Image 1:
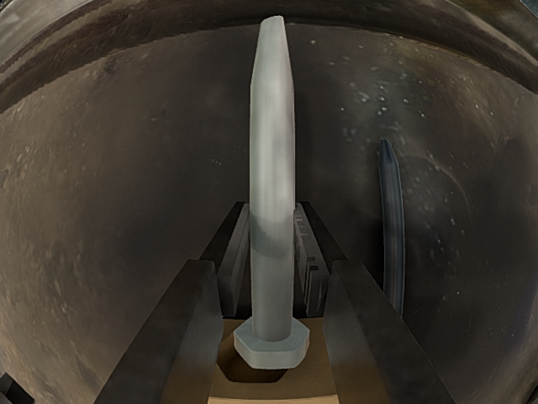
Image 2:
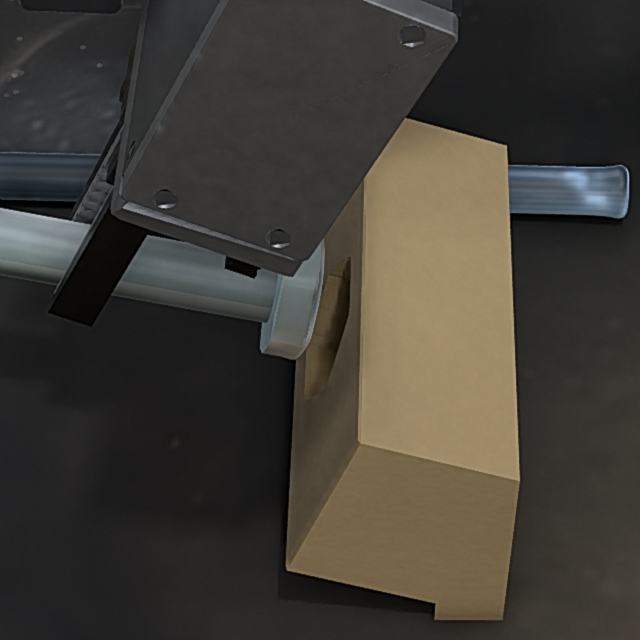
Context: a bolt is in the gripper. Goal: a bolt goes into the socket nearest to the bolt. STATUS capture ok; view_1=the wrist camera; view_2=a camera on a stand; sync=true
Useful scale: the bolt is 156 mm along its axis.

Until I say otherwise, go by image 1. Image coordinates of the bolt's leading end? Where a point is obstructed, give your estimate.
(272,350)
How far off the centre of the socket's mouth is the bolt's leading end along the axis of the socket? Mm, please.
4 mm
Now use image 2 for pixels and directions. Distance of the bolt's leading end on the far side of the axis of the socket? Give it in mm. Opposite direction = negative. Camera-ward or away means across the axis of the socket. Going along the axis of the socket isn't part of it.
6
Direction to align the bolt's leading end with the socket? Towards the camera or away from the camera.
Towards
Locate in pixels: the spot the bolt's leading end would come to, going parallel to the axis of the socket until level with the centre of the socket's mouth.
(329,302)
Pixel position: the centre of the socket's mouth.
(327,329)
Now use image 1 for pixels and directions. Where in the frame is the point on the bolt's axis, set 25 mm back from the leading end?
(272,307)
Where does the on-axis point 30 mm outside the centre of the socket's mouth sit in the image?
(249,307)
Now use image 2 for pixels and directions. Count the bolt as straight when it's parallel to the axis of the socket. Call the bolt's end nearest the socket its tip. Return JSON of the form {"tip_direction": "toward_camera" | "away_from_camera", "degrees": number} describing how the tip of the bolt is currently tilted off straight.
{"tip_direction": "toward_camera", "degrees": 5}
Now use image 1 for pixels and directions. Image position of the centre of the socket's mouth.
(253,353)
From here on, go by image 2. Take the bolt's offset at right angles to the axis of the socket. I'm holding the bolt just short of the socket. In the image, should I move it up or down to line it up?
down
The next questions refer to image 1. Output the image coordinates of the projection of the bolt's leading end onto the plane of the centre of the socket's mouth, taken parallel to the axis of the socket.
(272,354)
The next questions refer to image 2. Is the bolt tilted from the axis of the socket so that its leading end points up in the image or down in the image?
Up
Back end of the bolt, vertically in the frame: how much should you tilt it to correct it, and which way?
4°, up
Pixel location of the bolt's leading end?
(316,299)
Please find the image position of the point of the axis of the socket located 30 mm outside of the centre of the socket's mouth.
(220,302)
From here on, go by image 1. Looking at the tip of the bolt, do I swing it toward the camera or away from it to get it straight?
Away
